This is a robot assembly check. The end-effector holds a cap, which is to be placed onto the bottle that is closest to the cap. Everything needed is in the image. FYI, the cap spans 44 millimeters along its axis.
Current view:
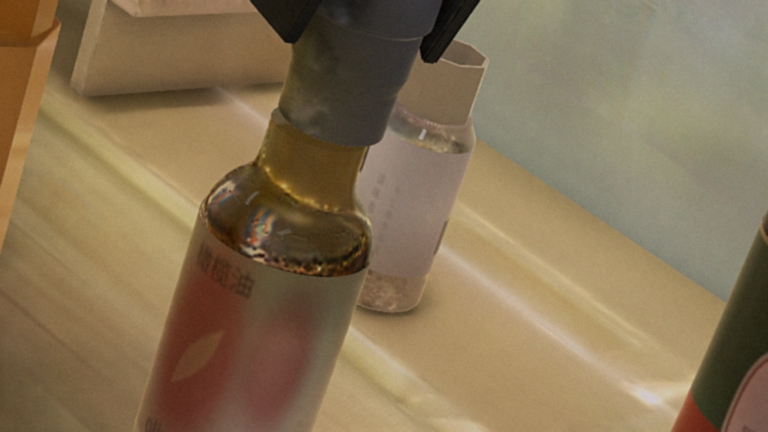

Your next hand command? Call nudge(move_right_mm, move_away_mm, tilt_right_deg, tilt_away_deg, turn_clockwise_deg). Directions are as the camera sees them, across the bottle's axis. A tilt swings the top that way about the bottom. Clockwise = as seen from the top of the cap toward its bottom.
nudge(-1.9, 2.4, 0, 2, 0)

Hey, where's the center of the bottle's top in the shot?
(320, 128)

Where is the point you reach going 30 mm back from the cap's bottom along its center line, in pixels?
(366, 9)

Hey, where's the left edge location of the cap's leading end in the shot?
(278, 103)

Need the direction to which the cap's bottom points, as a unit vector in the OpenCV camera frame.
[-0.29, 0.86, 0.43]

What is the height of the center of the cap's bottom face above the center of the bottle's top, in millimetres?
3.6 mm

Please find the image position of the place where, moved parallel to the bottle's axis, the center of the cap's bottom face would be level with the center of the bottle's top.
(326, 134)

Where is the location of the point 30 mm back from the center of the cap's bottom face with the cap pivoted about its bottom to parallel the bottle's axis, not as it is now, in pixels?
(366, 8)
